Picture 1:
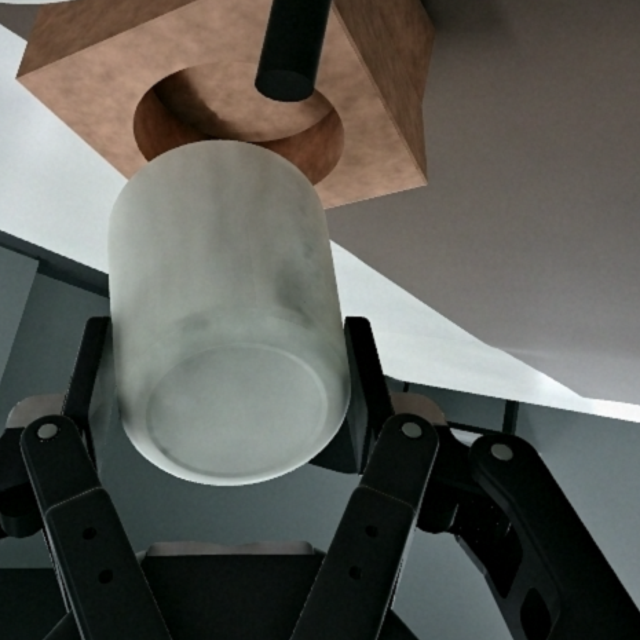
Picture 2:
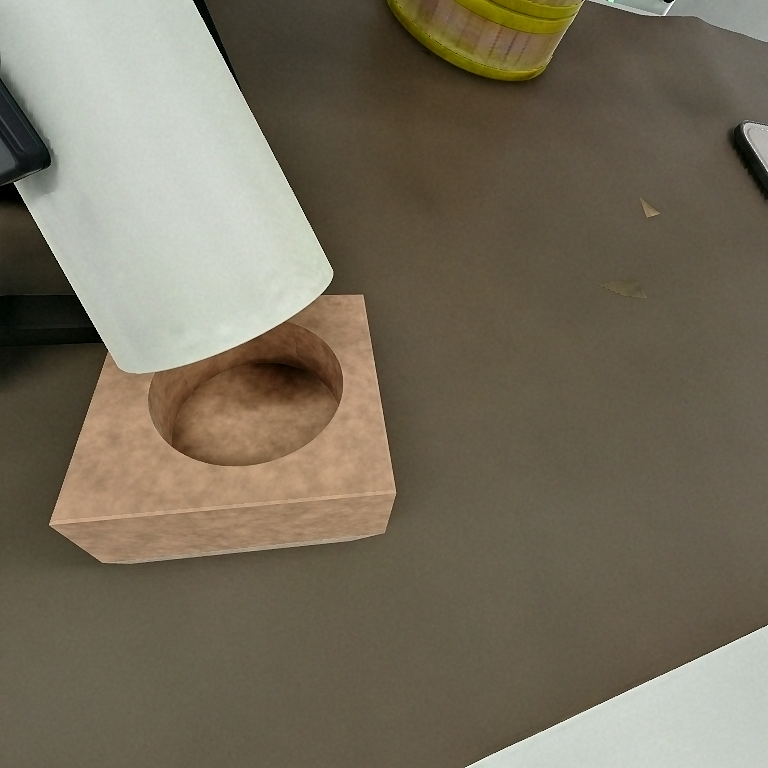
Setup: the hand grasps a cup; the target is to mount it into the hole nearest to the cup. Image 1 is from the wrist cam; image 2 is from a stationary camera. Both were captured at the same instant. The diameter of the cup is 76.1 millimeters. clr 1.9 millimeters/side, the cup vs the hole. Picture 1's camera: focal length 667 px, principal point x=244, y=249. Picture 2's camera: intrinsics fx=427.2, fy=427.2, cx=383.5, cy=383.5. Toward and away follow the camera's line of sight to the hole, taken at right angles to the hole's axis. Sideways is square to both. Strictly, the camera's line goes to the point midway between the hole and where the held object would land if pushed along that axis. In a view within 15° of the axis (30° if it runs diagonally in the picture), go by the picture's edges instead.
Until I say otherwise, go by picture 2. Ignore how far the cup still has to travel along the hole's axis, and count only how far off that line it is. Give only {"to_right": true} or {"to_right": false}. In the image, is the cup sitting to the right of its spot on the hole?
{"to_right": false}
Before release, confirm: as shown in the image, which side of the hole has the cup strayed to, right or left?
Left
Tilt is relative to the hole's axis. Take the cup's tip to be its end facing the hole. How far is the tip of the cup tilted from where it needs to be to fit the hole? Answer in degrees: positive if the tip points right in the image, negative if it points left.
+14.2°
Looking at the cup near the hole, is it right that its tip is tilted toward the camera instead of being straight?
Yes
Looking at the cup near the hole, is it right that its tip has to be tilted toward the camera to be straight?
No
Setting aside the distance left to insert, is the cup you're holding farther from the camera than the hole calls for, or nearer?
Nearer
